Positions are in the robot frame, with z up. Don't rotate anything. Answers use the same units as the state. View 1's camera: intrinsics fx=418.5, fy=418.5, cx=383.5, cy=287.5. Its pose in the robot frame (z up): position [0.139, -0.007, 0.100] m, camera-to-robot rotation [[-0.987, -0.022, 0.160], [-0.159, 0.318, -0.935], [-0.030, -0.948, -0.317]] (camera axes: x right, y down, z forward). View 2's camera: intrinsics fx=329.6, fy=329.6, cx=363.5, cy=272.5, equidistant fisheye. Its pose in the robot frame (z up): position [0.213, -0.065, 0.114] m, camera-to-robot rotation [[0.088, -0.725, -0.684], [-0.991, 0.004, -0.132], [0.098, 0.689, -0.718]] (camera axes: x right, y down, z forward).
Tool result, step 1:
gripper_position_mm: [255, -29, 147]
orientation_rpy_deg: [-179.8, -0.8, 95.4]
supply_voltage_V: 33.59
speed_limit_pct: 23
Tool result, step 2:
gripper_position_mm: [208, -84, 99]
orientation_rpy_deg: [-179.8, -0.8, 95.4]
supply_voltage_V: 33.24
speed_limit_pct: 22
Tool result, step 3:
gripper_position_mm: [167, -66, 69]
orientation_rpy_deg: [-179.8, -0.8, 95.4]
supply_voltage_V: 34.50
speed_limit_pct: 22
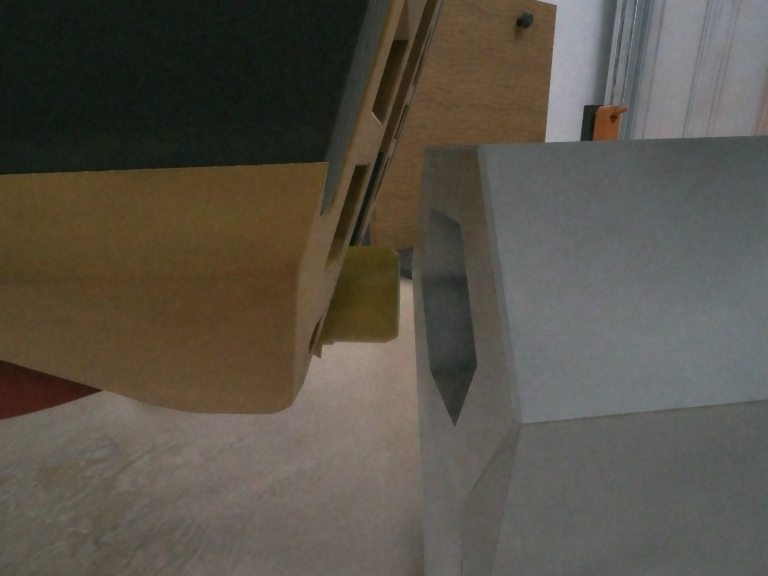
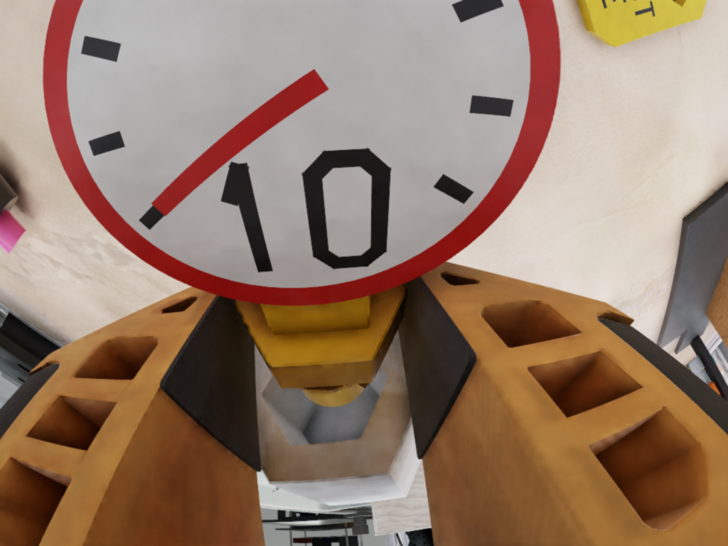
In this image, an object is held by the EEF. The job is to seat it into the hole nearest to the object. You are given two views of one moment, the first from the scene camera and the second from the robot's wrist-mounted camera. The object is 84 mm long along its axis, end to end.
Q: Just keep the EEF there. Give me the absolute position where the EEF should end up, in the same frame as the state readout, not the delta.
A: [167, -66, 69]
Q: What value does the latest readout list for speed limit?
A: 22%
